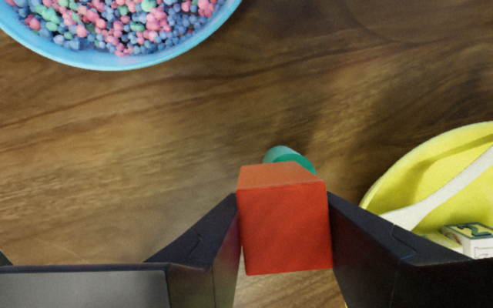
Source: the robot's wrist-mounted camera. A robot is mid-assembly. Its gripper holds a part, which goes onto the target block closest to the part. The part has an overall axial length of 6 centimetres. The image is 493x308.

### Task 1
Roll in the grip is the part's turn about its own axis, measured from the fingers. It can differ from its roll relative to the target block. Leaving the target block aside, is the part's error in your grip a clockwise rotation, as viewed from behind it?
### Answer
No
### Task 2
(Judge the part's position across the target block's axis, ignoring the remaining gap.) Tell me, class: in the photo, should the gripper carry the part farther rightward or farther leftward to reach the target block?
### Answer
It should carry it farther rightward.
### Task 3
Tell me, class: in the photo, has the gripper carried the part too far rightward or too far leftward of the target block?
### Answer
It has carried it too far leftward.
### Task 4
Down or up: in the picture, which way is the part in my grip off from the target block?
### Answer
down
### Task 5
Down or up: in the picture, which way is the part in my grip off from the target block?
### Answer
down
